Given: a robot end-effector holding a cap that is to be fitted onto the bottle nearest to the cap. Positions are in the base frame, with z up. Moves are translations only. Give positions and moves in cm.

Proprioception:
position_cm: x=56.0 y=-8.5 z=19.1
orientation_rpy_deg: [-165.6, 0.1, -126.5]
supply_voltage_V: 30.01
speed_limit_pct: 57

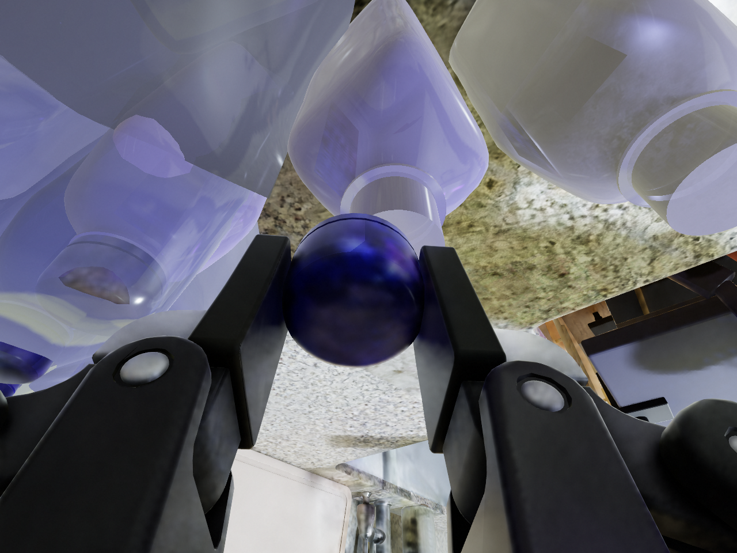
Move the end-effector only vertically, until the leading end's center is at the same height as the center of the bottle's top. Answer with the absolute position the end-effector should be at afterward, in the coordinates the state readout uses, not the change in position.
x=56.0 y=-8.5 z=18.2

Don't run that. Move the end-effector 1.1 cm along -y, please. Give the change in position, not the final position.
x=0.0 y=-1.1 z=0.0
